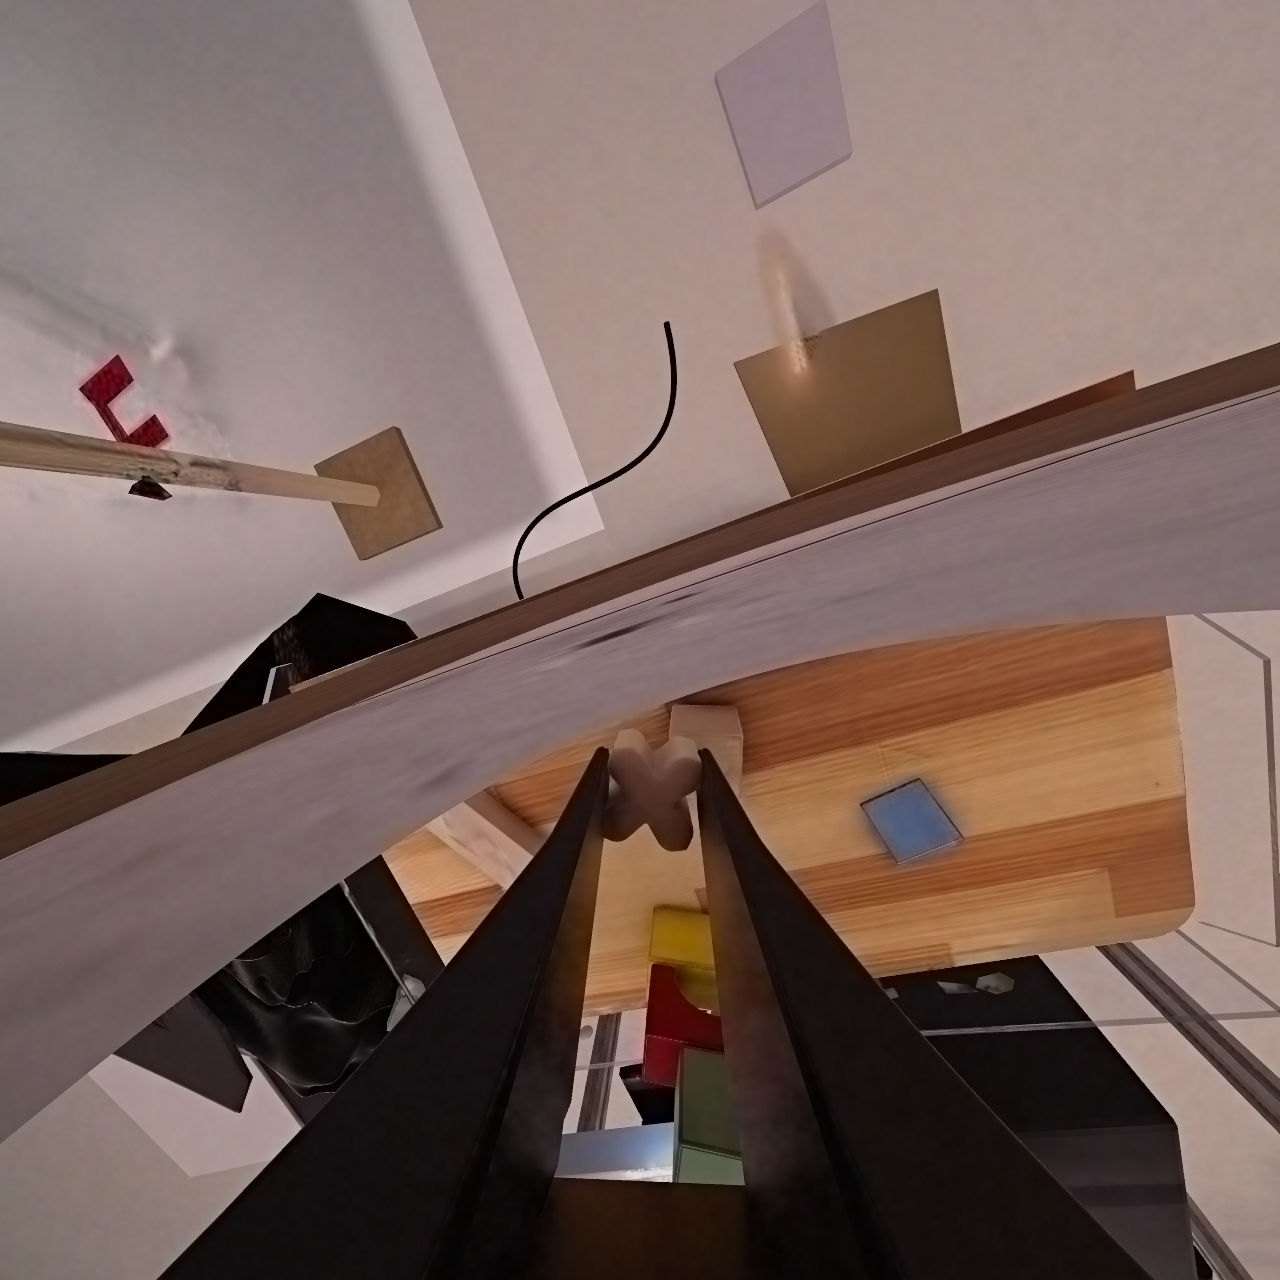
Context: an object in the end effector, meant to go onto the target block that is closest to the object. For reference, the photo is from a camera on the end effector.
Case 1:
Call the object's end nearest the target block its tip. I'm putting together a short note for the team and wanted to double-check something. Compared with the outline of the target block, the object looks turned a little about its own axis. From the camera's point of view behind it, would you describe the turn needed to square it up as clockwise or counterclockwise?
Counterclockwise
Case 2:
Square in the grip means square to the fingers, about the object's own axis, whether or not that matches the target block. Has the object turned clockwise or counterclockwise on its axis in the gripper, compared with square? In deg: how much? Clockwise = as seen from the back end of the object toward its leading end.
8 deg clockwise
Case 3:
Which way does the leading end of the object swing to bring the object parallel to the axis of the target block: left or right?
Right
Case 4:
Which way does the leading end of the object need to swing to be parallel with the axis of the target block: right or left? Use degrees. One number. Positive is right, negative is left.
+5
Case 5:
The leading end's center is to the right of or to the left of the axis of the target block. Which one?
Left
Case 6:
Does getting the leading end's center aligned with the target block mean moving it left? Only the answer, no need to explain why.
No
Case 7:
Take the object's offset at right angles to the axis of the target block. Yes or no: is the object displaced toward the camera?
Yes
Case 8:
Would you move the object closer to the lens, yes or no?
No
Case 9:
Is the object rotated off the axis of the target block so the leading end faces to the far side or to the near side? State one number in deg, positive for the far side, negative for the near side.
+15
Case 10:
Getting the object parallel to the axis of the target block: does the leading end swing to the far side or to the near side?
Near side
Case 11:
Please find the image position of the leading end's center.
(651, 771)
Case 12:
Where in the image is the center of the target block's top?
(705, 767)
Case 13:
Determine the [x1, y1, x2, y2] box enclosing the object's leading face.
[605, 725, 696, 816]
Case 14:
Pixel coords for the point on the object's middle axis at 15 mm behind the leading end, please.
(650, 787)
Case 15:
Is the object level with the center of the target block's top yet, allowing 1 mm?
No
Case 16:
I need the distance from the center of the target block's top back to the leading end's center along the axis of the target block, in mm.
35.1
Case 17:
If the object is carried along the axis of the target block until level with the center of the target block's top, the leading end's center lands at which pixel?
(659, 722)
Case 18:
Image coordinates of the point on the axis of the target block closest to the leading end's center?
(708, 826)
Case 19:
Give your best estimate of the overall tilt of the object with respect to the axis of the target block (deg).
16
